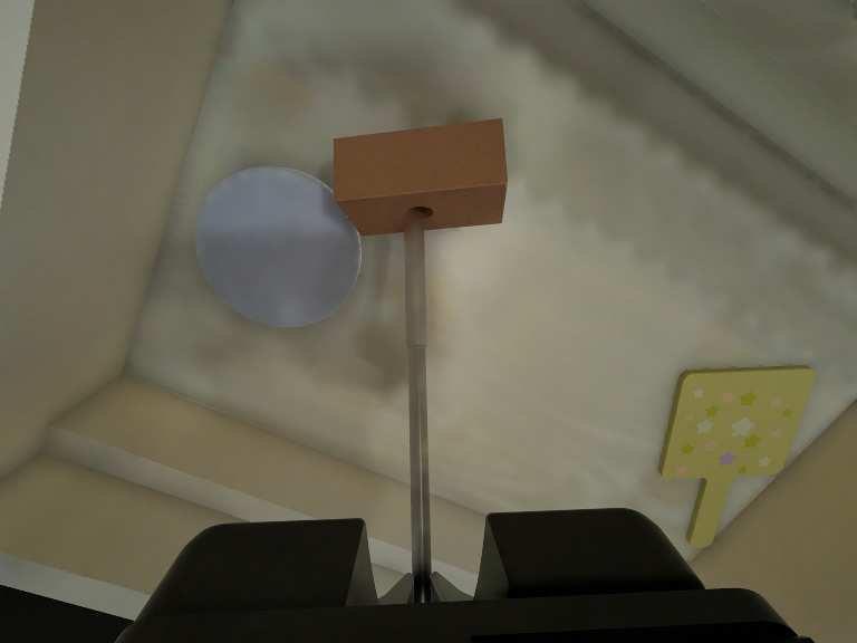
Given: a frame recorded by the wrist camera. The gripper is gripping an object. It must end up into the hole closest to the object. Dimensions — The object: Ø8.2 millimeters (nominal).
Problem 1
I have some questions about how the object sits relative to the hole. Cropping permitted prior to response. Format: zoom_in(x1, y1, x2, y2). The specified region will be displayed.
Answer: zoom_in(350, 180, 480, 310)
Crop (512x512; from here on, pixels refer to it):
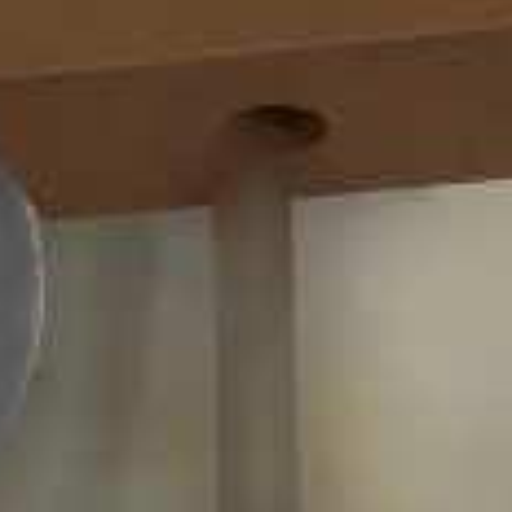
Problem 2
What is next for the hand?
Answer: Move the object 2.4 mm right and 6.0 mm towards the camera. Then slide it straight in.
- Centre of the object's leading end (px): (251, 183)
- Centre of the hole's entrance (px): (273, 130)
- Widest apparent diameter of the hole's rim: 110 px
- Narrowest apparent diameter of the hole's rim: 49 px
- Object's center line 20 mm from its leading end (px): (255, 366)
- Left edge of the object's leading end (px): (212, 184)
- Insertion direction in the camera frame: [-0.04, -0.98, 0.17]
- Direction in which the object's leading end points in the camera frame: [-0.03, -0.98, 0.18]
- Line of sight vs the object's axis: 66°
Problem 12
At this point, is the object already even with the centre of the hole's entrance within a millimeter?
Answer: No
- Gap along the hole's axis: 3.0 mm
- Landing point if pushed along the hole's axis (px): (250, 156)
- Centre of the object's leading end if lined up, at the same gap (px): (274, 158)
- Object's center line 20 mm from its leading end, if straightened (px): (258, 367)
